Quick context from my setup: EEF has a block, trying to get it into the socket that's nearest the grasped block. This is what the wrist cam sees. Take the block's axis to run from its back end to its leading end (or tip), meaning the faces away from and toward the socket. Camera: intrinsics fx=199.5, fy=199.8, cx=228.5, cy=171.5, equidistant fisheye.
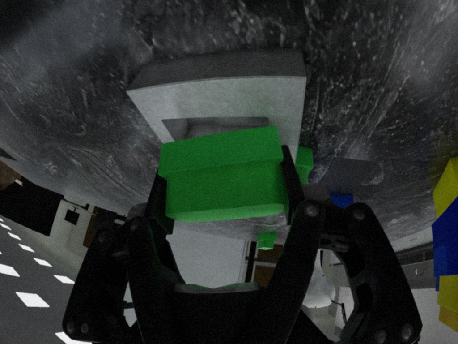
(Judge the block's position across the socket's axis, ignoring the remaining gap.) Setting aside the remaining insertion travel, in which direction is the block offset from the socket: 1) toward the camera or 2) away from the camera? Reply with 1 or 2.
1
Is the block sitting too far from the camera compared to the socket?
No
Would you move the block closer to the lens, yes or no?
No
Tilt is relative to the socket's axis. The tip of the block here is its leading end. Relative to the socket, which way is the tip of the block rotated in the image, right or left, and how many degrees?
Left, 14 degrees
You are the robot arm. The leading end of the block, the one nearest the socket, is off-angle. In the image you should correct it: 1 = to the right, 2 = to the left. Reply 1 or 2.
1
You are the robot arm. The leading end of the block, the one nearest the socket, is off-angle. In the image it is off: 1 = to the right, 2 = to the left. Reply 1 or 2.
2
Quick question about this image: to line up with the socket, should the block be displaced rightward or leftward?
It should be displaced leftward.
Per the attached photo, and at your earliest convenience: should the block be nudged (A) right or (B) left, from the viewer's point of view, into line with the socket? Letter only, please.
B
